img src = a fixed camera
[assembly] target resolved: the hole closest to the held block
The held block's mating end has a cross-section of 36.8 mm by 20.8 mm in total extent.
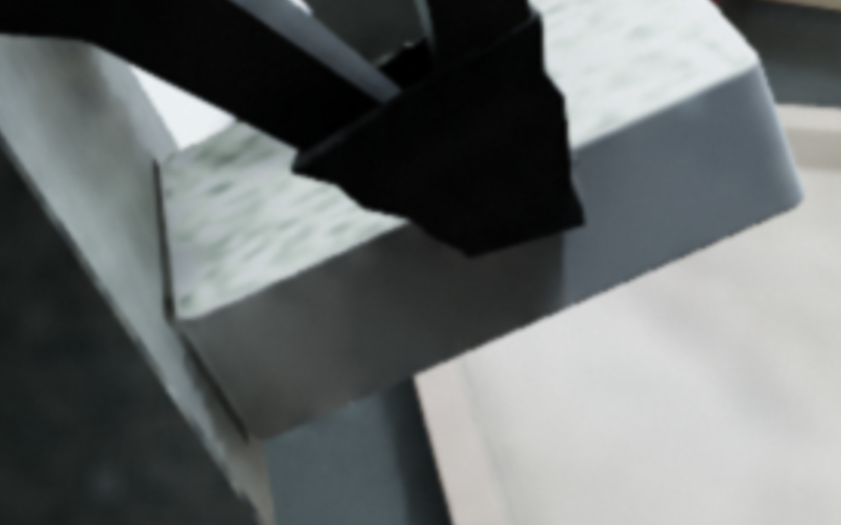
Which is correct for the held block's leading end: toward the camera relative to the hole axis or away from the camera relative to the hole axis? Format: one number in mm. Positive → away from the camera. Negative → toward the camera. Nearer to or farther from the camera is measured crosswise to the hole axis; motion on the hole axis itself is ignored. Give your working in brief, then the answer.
Leading end at [202, 295], hole at [198, 292]
Gap along the axis ≈ 0.4 mm
Pushed straight in, it lands at [199, 296]
Its miss has a component of 0.3 px toward the camera
Scale that way ≈ 1.73 px/mm
Offset = 0.3 / 1.73 = 0.2 mm
Answer: -0.2
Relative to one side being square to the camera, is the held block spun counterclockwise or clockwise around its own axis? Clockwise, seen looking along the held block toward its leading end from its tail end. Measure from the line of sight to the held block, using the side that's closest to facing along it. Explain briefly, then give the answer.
Across its leading end, its midline runs from [164, 235] to [237, 352]
Square to the camera, that would run from [168, 219] to [236, 372]
So it's rolled about 35° counterclockwise
Answer: Counterclockwise
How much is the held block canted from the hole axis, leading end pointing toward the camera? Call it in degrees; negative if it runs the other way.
1
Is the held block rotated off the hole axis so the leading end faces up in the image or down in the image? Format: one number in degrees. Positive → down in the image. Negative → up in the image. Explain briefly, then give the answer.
Leading end at [202, 295]
50 mm back along its center line: [568, 127]
If it were straight, that would be at [566, 123]
The difference has a component of 5.2 px down in the image
At about 8.25 px/mm, that's 5.2 / 8.25 = 0.6 mm
Its tail end leans asin(0.6 / 50) = 1° that way, so its leading end points up in the image
Answer: -1
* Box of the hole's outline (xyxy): [152, 155, 249, 448]
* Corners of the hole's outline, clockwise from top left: [152, 155], [225, 271], [249, 448], [164, 319]
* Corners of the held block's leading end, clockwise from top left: [156, 159], [224, 271], [253, 448], [174, 325]
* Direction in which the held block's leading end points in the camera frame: [-0.90, 0.43, 0.11]
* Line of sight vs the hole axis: 77°
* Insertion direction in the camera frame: [-0.89, 0.44, 0.12]
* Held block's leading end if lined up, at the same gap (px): [200, 291]
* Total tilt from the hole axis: 1°
